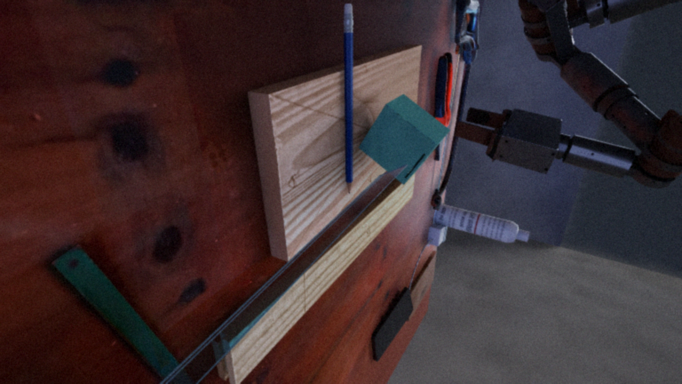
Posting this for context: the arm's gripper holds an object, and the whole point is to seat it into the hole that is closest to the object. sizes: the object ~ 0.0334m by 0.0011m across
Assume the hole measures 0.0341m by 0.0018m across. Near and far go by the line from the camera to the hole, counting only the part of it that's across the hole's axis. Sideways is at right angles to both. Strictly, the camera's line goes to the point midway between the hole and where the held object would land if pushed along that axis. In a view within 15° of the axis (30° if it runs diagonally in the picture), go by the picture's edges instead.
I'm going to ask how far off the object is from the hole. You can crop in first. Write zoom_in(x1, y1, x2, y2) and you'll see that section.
zoom_in(320, 130, 450, 260)
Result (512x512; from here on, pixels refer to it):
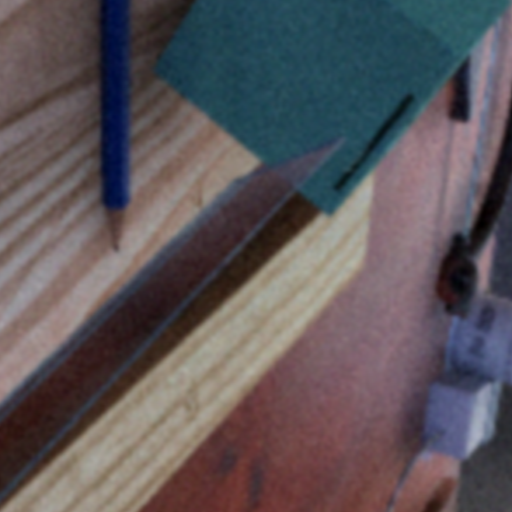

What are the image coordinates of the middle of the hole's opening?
(372, 144)

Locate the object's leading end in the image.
(288, 159)

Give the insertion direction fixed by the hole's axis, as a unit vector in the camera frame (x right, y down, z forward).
[0.50, -0.42, 0.75]

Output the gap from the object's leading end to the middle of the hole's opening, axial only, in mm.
17.9

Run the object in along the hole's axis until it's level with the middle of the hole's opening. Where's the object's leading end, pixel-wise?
(316, 132)

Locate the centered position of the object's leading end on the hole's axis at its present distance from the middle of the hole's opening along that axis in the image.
(346, 172)

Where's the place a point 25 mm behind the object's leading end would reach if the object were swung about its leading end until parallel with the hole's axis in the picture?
(245, 200)

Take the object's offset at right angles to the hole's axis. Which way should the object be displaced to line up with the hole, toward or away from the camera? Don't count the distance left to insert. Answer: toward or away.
toward

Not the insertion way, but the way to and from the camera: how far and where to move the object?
8.8 mm closer to the camera

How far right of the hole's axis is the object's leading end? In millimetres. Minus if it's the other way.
-12.0

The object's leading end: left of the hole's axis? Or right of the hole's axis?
Left

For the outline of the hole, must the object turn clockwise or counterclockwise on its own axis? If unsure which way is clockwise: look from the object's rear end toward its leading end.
Counterclockwise

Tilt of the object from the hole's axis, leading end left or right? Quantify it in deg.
0 deg
